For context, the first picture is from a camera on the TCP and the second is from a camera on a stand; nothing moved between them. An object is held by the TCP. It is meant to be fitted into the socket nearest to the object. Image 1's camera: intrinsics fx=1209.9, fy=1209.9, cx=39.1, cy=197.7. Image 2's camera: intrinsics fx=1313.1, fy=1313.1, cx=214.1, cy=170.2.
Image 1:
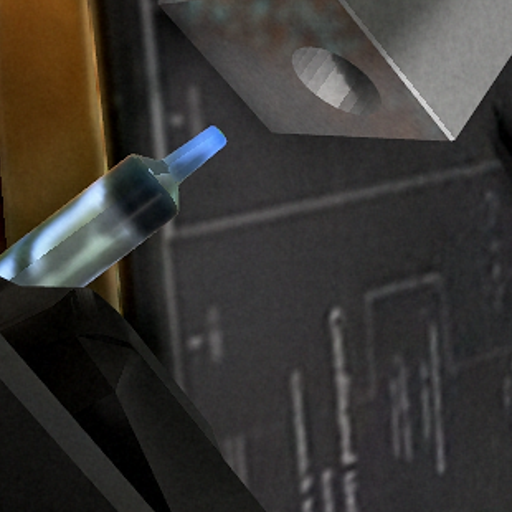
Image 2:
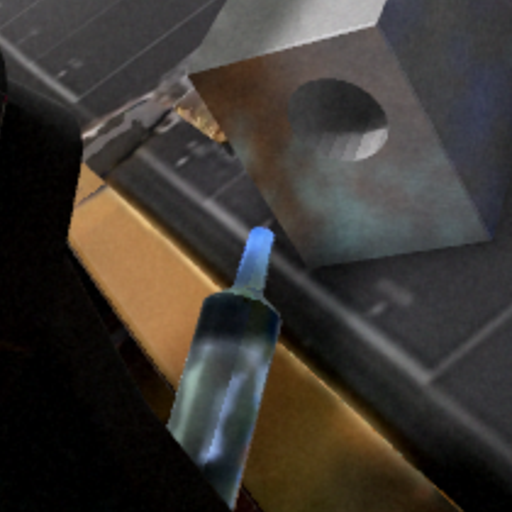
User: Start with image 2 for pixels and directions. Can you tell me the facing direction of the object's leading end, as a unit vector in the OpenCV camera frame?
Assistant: [0.26, -0.88, 0.41]
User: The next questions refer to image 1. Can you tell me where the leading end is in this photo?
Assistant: (221, 133)
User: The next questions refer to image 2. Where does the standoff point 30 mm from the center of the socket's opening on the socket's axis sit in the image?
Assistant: (275, 263)
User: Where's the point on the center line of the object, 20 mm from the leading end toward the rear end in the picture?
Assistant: (228, 363)
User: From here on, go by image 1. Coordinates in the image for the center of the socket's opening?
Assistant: (335, 81)
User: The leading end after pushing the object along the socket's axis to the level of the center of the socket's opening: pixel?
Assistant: (286, 43)
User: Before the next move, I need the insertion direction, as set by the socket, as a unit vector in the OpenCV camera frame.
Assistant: [0.59, -0.77, 0.25]
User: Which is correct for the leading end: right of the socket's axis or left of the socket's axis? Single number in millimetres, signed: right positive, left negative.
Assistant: -9
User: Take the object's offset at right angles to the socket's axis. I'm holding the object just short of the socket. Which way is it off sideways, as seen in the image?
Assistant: Left.
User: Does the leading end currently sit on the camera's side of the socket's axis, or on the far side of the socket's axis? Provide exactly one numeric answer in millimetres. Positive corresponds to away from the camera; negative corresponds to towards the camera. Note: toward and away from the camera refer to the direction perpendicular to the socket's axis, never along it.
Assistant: -1
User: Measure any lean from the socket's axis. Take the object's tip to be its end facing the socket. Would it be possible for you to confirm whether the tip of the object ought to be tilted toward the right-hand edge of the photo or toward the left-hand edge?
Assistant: It ought to be tilted toward the left-hand edge.
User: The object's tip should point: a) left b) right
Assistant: a
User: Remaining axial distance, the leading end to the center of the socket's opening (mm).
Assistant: 18 mm
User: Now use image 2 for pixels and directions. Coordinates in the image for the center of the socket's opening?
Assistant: (337, 120)
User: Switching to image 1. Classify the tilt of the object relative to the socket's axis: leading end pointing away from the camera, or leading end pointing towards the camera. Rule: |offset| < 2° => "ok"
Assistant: towards
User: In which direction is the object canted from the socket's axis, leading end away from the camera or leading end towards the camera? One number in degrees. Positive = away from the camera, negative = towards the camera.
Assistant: -13.1
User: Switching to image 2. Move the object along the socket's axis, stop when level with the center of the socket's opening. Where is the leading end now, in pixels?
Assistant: (299, 151)
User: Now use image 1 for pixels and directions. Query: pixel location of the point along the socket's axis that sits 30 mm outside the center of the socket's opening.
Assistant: (226, 236)
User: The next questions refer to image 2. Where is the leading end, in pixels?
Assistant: (263, 231)
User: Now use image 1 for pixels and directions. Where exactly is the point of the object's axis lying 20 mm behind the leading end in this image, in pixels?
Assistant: (113, 215)
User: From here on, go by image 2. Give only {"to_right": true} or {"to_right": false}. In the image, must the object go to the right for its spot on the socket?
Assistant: {"to_right": true}
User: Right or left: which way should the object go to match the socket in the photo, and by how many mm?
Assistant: Right, 3 mm
